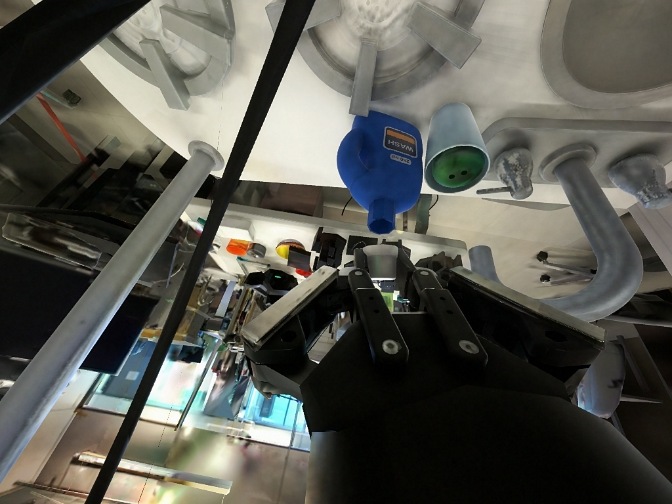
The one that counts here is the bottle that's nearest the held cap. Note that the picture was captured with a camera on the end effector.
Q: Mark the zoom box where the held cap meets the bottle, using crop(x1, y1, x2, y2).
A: crop(320, 210, 420, 310)
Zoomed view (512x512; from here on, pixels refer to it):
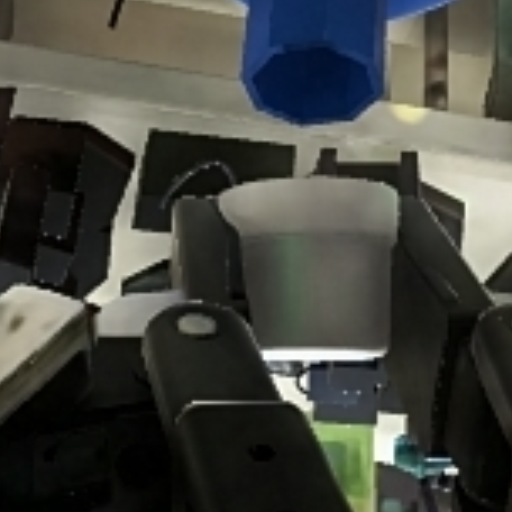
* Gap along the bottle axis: 12 mm
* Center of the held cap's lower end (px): (306, 195)
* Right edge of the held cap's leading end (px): (397, 193)
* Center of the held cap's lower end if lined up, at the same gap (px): (307, 155)
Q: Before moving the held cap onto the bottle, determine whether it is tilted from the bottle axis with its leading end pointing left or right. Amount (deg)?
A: Left, 5°
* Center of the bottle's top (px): (312, 85)
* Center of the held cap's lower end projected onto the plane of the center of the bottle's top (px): (310, 127)
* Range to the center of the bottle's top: 16.5 cm
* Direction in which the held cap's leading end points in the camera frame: [0.02, -0.98, 0.19]
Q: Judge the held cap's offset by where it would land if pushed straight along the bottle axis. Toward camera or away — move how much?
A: 10 mm toward the camera.
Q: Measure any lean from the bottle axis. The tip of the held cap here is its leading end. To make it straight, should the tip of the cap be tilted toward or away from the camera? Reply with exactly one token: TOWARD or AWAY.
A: AWAY
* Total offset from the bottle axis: 10 mm
